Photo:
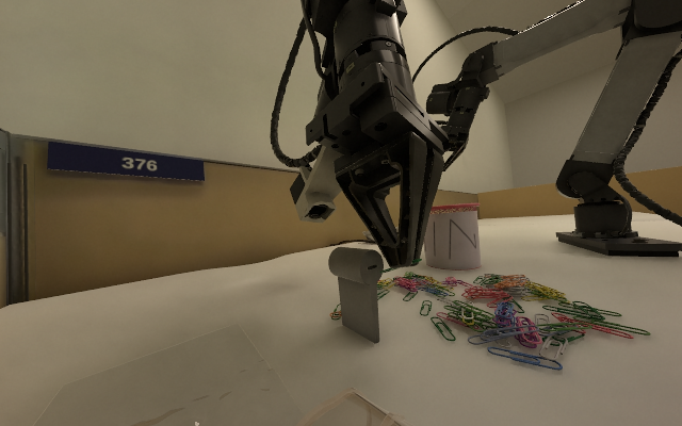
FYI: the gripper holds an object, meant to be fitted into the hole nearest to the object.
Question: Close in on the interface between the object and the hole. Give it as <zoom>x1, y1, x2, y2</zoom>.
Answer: <zoom>340, 230, 450, 340</zoom>
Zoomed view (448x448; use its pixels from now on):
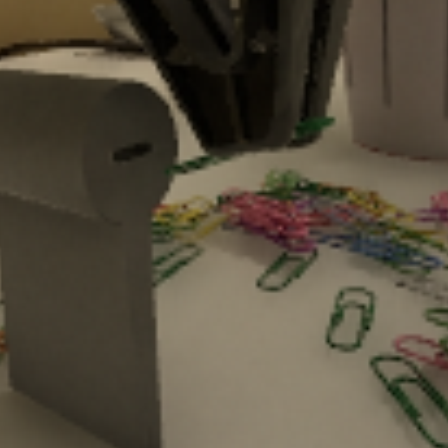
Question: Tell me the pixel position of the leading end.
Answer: (169, 173)
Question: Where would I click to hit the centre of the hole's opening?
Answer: (132, 152)
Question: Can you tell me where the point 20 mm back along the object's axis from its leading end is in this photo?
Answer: (269, 140)
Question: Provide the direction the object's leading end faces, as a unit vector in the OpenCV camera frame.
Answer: [-0.65, 0.44, 0.62]
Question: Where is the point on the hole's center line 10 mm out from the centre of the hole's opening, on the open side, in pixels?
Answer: (178, 160)
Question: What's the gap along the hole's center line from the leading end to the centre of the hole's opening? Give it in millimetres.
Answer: 3.1 mm
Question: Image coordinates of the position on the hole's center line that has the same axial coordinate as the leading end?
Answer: (146, 154)
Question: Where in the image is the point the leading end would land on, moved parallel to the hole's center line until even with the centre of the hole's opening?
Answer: (155, 170)
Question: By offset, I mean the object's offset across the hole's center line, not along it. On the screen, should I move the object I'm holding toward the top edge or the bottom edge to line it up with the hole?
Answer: top
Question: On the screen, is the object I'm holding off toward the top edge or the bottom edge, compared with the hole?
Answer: bottom
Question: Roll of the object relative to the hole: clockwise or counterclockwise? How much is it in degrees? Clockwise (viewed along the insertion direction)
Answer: Unclear from this view: probably between 13° clockwise and 18° counterclockwise. I'd look again from closer, or from another side.
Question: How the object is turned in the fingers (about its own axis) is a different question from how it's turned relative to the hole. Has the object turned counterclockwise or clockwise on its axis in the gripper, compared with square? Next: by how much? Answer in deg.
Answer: Unclear from this view: somewhere between 6° clockwise and 25° counterclockwise. A closer look or another angle would help.
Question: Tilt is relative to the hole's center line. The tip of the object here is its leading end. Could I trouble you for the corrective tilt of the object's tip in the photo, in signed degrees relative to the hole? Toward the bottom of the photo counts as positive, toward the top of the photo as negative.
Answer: -23°
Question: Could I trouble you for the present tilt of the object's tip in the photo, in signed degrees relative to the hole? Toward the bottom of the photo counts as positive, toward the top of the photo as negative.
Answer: +23°
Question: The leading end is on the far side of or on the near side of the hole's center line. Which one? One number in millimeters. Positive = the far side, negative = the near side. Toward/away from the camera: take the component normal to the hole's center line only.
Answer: 6.5
